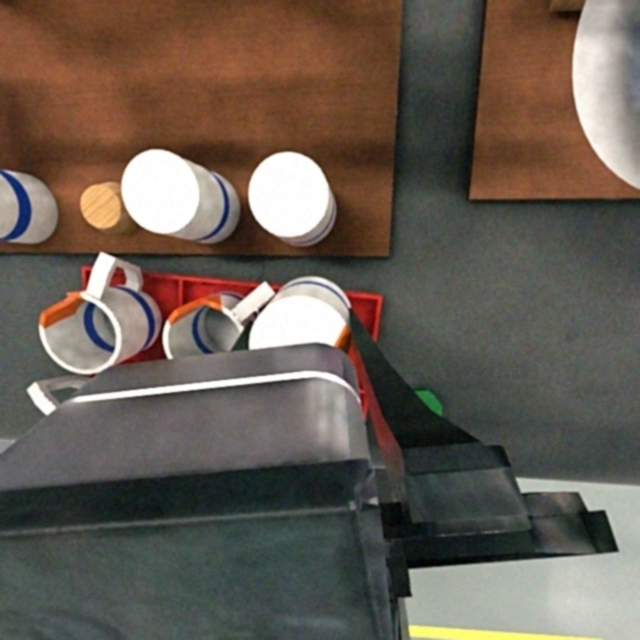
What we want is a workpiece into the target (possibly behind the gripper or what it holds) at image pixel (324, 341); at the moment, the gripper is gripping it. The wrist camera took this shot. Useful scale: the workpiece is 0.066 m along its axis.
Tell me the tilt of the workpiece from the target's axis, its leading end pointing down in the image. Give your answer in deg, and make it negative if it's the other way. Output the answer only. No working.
1
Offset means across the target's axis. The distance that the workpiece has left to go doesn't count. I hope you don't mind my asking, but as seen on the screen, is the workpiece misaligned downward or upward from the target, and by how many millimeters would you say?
Upward, 28.9 mm
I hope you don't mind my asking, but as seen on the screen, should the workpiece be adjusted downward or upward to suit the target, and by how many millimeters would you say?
Downward, 28.9 mm
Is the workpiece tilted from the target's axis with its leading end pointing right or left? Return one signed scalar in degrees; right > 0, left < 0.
0
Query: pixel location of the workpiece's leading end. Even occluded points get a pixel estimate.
(310, 318)
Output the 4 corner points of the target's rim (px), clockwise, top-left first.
(280, 289), (378, 299), (366, 390), (274, 380)
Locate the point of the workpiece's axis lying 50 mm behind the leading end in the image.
(303, 337)
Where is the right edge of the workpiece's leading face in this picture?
(352, 318)
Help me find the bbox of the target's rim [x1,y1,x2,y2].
[274, 289, 378, 390]
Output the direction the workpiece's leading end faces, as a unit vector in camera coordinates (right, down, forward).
[0.04, -0.20, 0.98]
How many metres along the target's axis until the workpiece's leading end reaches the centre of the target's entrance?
Hard to tell at this size: about 0.0370 to 0.0640 m. A closer look would settle it.
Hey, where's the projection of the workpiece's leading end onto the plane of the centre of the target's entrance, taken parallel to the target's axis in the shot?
(315, 305)
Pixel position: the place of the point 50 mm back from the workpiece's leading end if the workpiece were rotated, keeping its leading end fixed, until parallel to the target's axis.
(302, 338)
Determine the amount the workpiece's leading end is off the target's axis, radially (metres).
0.0297 m
